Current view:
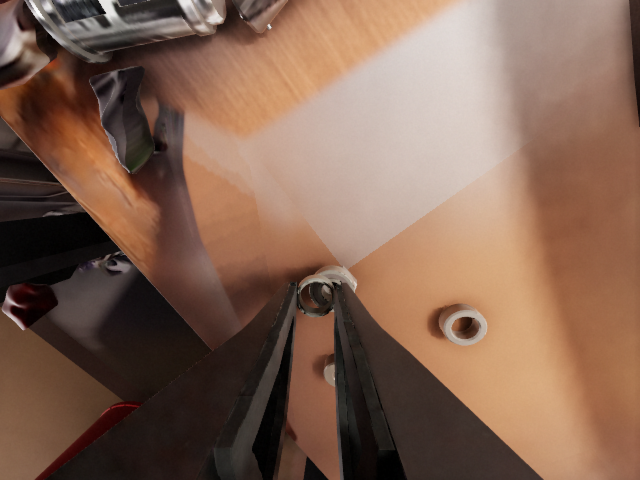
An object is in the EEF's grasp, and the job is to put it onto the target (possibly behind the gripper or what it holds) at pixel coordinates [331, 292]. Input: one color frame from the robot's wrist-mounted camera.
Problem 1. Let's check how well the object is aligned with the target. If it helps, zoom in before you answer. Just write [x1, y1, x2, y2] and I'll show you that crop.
[240, 240, 380, 380]
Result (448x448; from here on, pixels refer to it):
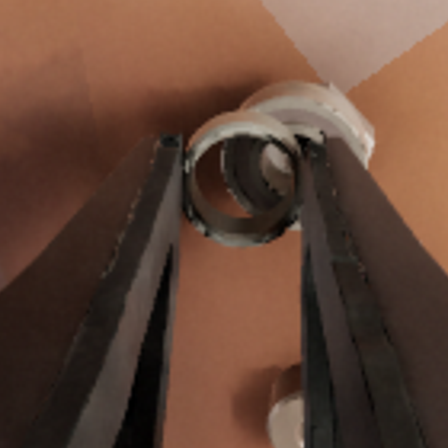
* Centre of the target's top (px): (293, 166)
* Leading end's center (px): (243, 169)
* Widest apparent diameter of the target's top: 148 px
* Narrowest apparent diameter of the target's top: 133 px
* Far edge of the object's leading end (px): (232, 226)
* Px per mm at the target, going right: 6.9
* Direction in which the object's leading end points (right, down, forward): [0.01, -0.11, 0.99]
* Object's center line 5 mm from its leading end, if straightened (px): (238, 186)
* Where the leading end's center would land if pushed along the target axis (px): (246, 160)

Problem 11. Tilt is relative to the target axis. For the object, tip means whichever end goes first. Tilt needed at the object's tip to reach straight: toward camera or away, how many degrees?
Toward, 9°

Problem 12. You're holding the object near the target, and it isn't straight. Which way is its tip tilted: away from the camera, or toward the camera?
away

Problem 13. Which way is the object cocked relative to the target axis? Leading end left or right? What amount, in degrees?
Left, 4°

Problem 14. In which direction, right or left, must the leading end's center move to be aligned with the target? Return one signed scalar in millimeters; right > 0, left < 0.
+7.0

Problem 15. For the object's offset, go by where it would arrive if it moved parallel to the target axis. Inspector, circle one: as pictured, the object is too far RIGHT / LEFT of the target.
Left
